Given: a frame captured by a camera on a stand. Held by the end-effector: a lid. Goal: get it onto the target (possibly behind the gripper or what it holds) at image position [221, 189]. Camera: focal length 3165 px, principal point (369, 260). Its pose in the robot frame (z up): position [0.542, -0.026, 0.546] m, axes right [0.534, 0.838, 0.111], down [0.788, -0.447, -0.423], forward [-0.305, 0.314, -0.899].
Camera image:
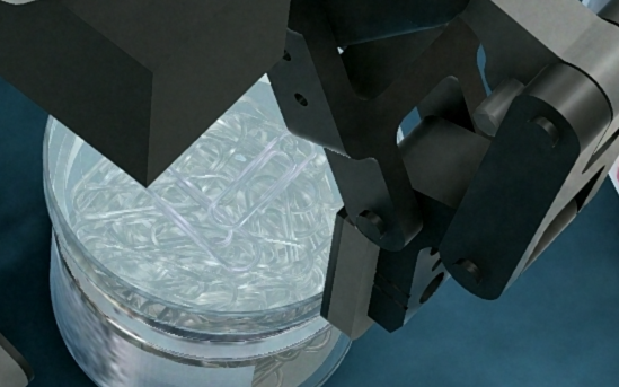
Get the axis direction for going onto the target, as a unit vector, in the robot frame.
[0.00, 0.00, -1.00]

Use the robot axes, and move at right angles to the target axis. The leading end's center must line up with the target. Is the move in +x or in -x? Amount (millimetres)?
0.0 mm

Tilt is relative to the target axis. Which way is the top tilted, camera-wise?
Away from the camera.

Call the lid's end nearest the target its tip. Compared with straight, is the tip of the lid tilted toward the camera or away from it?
The tip is tilted 6° toward the camera.

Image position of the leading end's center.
(223, 179)

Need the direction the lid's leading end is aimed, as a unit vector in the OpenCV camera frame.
[-0.12, 0.52, 0.85]

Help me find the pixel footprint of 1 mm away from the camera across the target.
5.2

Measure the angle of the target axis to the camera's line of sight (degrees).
27

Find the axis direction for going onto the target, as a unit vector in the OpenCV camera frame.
[-0.11, 0.42, 0.90]

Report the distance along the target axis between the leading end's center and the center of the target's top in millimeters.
3.7 mm

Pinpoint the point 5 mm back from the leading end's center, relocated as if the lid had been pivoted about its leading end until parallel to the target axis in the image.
(225, 166)

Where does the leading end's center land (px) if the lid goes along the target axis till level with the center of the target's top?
(221, 189)
